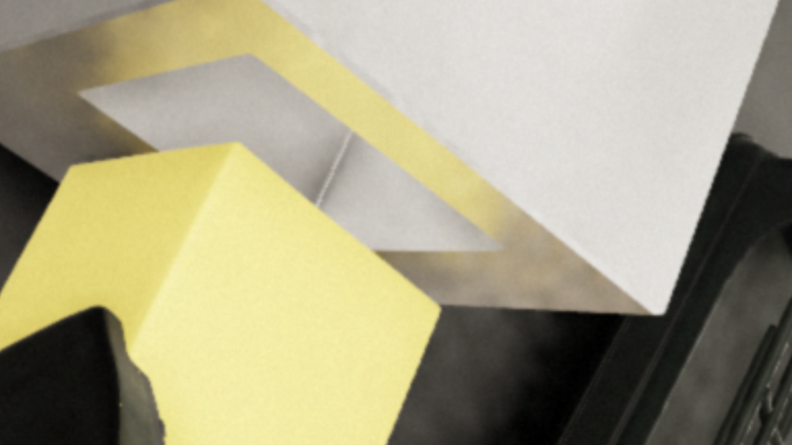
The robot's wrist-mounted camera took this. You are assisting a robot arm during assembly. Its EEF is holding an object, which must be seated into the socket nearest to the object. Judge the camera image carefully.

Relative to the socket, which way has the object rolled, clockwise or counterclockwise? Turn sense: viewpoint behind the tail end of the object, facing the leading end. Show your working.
Across its leading end, its midline runs from (147, 149) to (346, 306)
Matched to the socket, that would run from (143, 150) to (351, 306)
So it's rolled about 3° clockwise
=> Clockwise
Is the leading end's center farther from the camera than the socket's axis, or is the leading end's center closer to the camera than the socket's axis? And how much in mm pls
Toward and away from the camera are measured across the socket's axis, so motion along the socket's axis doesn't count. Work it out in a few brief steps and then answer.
Leading end at (252, 232), socket at (281, 167)
Gap along the axis ≈ 4.1 mm
Pushed straight in, it lands at (266, 202)
Its miss has a component of 38.0 px farther from the camera
Scale that way ≈ 2.81 px/mm
Offset = 38.0 / 2.81 = 13.5 mm
=> 13.5 mm farther
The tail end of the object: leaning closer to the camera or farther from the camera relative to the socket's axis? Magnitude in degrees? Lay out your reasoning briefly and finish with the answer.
Leading end at (252, 232)
20 mm back along its center line: (180, 381)
If it were straight, that would be at (180, 383)
The difference has a component of 2.0 px closer to the camera
At about 1.51 px/mm, that's 2.0 / 1.51 = 1.3 mm
Its tail end leans asin(1.3 / 20) = 4° that way, so its leading end points farther from the camera
=> 4° closer
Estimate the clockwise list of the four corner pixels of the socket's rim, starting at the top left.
(73, 91), (252, 52), (509, 251), (301, 250)
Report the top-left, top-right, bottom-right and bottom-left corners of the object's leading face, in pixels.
(69, 161), (239, 136), (447, 308), (260, 305)
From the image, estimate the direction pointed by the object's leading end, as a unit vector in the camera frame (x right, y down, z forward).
[0.41, -0.84, 0.36]
